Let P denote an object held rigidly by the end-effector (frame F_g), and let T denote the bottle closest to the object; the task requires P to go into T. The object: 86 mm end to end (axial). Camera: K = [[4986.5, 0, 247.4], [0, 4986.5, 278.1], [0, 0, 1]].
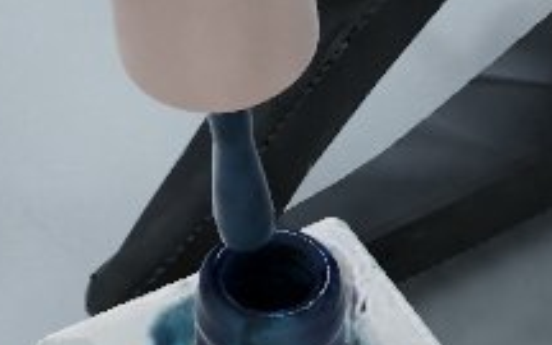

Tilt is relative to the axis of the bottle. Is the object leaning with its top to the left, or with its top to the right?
Top to the left

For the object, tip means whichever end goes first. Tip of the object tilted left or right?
Right

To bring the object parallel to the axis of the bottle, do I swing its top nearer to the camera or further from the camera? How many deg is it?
5° further

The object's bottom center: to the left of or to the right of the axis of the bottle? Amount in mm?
2 mm left

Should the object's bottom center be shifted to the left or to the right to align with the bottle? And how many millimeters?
2 mm right

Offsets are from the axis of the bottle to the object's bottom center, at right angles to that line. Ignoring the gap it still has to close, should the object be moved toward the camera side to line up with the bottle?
Yes

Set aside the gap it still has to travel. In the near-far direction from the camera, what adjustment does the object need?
Move it nearer the camera.
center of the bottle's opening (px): (269, 272)
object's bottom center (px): (247, 238)
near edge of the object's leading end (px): (248, 260)
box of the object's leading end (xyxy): [220, 216, 275, 260]
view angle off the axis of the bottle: 42°
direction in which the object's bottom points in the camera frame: [0.09, 0.61, 0.79]
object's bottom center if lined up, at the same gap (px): (269, 248)
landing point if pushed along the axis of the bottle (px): (248, 261)
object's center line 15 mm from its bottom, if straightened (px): (244, 107)
